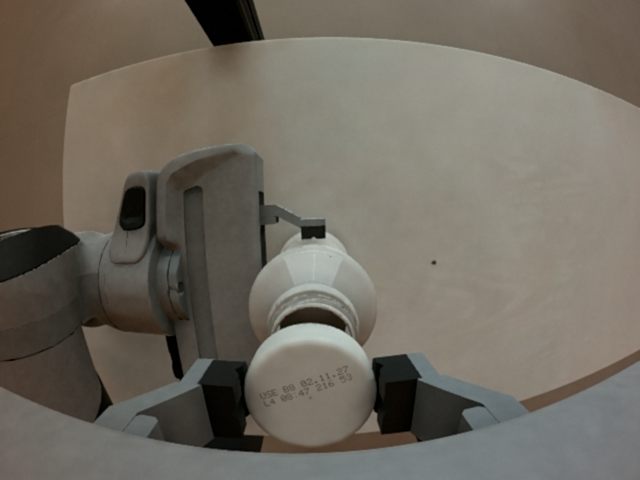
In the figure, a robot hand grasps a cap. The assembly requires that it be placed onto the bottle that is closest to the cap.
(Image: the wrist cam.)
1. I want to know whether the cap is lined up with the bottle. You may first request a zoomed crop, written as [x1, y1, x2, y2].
[240, 240, 420, 420]
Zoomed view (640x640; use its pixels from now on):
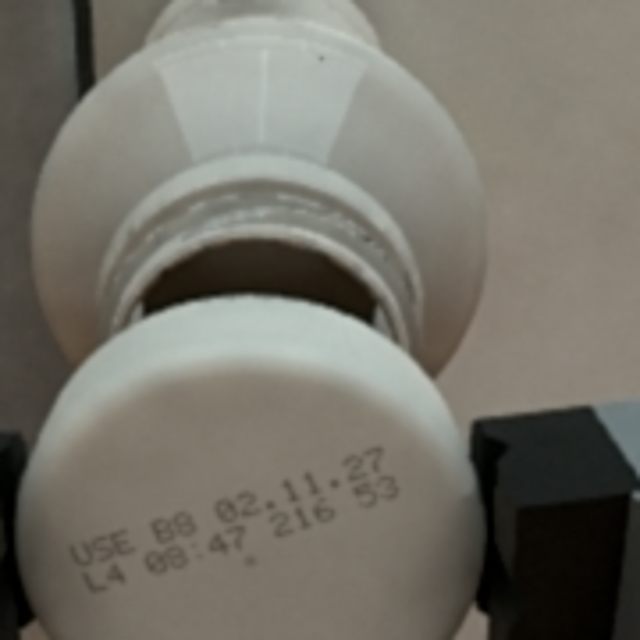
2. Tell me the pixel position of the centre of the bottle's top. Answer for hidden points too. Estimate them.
(258, 370)
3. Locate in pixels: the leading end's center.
(250, 497)
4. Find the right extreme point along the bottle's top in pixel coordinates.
(411, 371)
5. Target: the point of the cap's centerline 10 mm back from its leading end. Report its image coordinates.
(250, 549)
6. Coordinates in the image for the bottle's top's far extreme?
(256, 498)
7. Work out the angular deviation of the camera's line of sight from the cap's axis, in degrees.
26
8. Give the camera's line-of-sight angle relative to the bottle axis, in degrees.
25
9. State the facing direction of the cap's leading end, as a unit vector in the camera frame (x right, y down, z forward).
[-0.02, 0.00, 1.00]
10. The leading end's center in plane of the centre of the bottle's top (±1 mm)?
No
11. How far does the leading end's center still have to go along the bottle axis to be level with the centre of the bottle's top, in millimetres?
23 mm
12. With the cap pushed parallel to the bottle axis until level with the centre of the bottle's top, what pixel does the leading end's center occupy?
(253, 385)
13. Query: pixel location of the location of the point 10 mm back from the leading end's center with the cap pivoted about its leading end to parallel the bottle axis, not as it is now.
(249, 559)
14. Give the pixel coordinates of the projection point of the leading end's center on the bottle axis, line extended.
(257, 479)
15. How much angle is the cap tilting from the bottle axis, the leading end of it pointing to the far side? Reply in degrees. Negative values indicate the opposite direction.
6
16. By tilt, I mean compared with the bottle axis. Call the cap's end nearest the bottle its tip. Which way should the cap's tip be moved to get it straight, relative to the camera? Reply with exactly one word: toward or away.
toward
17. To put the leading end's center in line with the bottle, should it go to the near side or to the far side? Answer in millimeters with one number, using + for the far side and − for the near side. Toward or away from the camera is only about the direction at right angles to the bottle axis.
-2
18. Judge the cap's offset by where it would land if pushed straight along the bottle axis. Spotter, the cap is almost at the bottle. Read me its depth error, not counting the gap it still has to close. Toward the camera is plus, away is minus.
-2 mm
